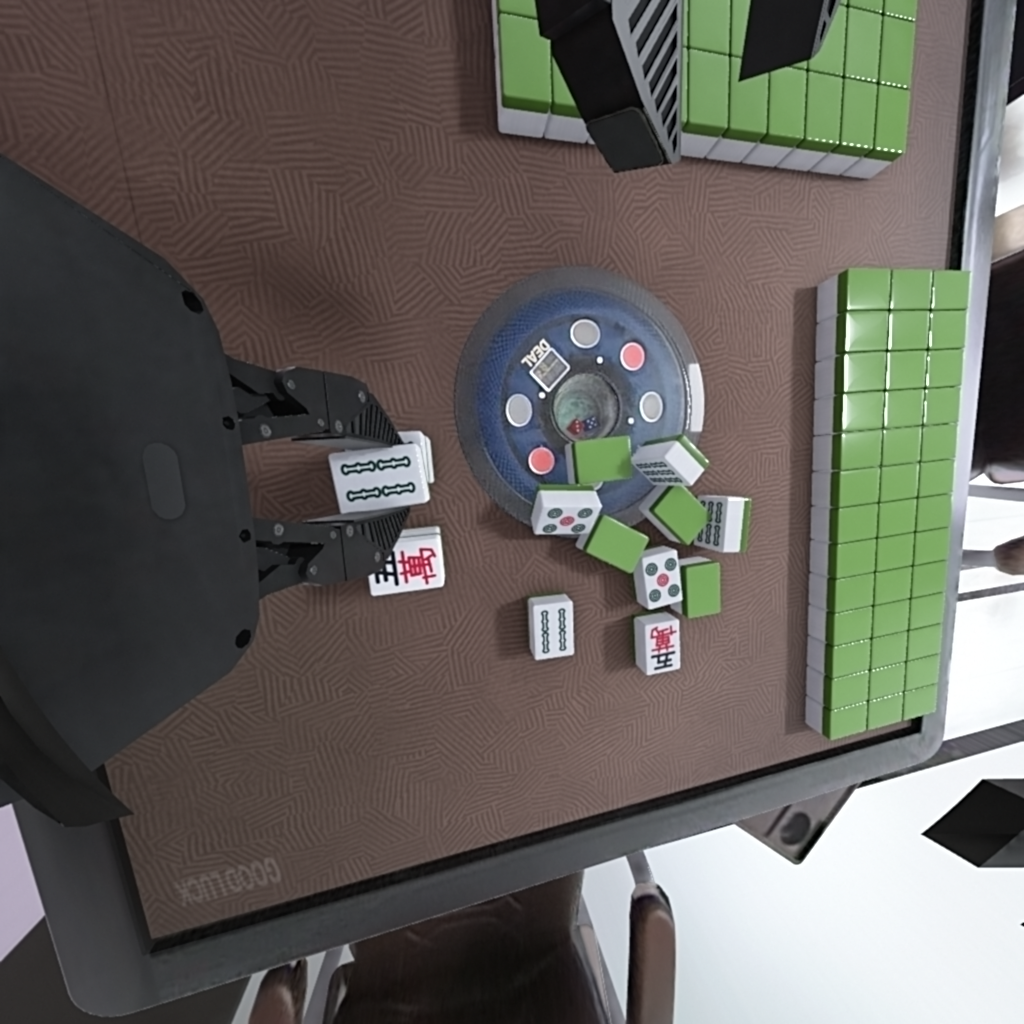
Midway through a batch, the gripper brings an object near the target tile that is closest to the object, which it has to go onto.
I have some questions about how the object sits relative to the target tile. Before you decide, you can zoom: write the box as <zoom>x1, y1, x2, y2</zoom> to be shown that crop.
<zoom>330, 430, 480, 580</zoom>
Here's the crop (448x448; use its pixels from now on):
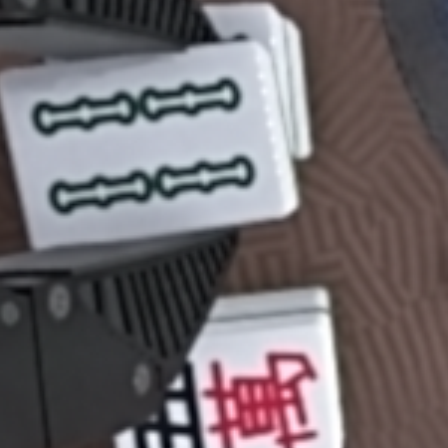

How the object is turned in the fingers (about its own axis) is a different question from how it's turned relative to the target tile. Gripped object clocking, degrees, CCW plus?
+6°

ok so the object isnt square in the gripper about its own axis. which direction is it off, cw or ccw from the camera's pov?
ccw

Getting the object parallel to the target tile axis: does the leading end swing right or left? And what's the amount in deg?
0°

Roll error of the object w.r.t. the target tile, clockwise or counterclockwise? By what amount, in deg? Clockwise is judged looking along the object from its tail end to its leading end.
Counterclockwise, 5°

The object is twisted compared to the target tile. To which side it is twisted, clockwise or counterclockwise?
Counterclockwise

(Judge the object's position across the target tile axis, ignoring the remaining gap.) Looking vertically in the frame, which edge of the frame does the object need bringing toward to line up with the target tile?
The top edge

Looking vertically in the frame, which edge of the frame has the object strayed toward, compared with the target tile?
The bottom edge

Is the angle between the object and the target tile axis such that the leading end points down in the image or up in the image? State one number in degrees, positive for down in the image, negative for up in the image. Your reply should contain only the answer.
0

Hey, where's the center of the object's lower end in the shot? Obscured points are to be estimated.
(174,146)

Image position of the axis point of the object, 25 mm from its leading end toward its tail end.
(145,146)

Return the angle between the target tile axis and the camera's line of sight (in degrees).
13°

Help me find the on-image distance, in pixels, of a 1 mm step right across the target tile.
4.7

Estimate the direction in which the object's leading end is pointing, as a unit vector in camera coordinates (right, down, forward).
[-0.17, -0.10, 0.98]

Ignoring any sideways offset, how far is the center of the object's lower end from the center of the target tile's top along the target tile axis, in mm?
Can't tell exactly when looking along the axis: roughly 0 to 11 mm. A look from the side would settle it.

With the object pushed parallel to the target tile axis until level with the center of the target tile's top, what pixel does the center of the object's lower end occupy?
(176,146)

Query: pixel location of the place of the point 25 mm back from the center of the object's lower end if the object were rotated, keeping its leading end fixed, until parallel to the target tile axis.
(145,145)
